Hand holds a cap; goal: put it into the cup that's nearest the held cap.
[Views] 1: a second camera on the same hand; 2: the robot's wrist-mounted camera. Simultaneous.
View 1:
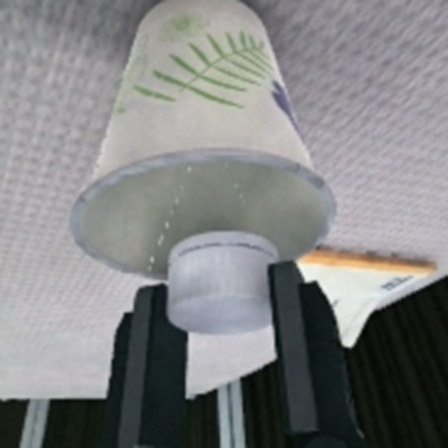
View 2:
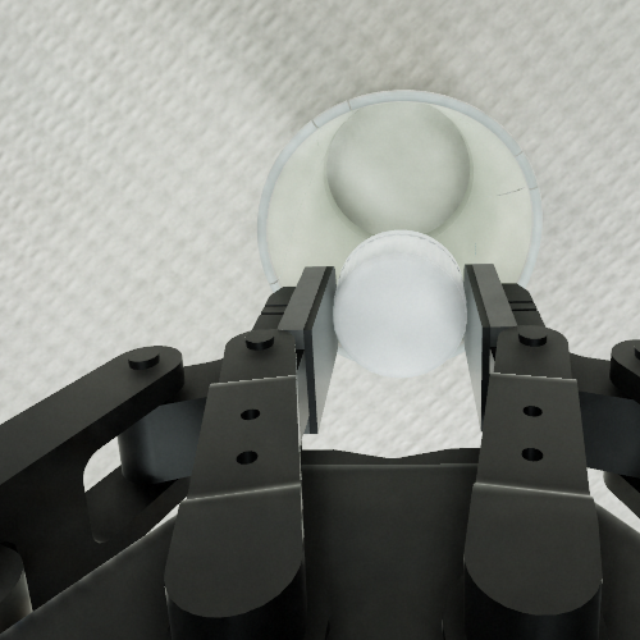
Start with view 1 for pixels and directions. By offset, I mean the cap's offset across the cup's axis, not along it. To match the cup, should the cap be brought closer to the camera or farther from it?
Closer
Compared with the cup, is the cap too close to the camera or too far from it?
Too far
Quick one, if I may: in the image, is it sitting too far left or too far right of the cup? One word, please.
right
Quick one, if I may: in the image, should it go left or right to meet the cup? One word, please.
left
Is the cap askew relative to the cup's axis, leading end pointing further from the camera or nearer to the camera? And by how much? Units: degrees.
2 degrees further
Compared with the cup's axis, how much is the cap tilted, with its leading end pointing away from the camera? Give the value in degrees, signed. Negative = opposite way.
2
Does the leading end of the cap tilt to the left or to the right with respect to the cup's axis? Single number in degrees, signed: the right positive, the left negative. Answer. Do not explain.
2
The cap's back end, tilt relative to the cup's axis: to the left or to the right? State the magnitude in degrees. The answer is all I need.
2 degrees left
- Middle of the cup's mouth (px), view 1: [210, 234]
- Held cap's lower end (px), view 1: [223, 256]
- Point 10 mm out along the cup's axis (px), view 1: [211, 269]
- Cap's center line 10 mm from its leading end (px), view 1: [224, 289]
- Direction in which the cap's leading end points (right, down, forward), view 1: [-0.04, -0.74, 0.67]
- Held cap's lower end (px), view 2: [400, 289]
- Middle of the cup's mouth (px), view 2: [403, 238]
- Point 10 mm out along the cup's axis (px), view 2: [403, 252]
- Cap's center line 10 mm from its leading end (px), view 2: [400, 305]
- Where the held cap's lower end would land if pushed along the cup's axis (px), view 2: [400, 288]
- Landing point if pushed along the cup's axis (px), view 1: [223, 253]
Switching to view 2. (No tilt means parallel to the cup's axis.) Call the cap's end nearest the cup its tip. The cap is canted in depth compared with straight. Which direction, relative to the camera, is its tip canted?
Away from the camera
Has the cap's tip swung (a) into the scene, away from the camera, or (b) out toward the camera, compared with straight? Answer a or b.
a
